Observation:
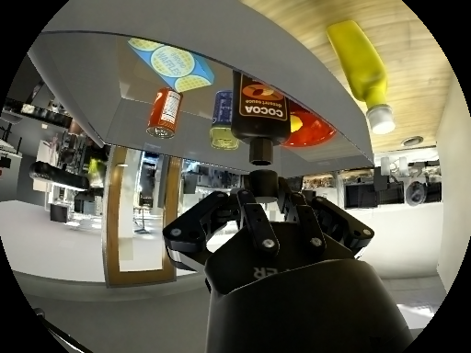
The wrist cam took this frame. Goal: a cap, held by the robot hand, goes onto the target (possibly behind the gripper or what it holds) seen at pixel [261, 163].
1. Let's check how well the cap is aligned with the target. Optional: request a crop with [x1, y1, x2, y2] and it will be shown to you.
[210, 140, 310, 240]
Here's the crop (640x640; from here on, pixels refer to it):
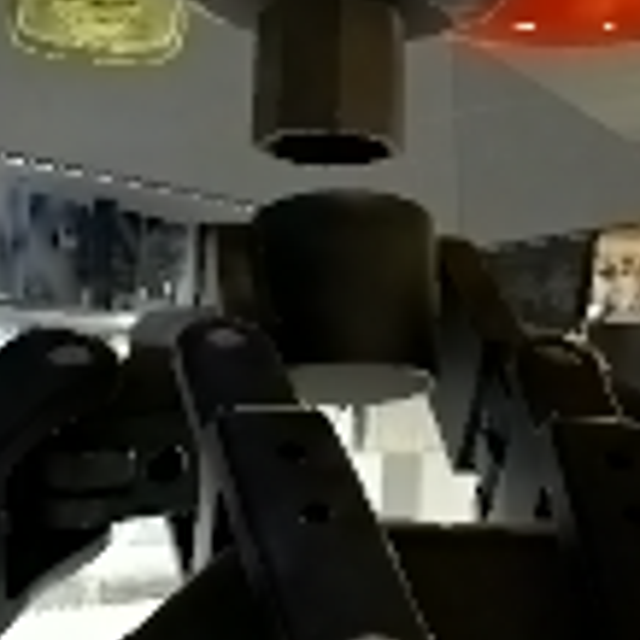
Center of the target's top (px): [327, 150]
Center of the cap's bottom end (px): [341, 226]
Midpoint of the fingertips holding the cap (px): [332, 285]
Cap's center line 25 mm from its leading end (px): [340, 378]
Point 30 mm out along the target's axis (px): [320, 332]
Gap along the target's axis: 13.1 mm
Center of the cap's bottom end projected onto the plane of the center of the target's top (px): [343, 147]
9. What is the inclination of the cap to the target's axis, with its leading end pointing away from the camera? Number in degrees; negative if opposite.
11
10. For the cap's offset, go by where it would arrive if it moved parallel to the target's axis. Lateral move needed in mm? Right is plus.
-2.6 mm
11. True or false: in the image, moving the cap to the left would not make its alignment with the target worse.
True
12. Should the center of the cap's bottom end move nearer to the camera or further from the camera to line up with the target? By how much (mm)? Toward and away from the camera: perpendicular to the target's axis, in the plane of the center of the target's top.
Unclear from this view: somewhere between 3.0 mm nearer and 13.0 mm further. I'd look again from closer, or from another side.
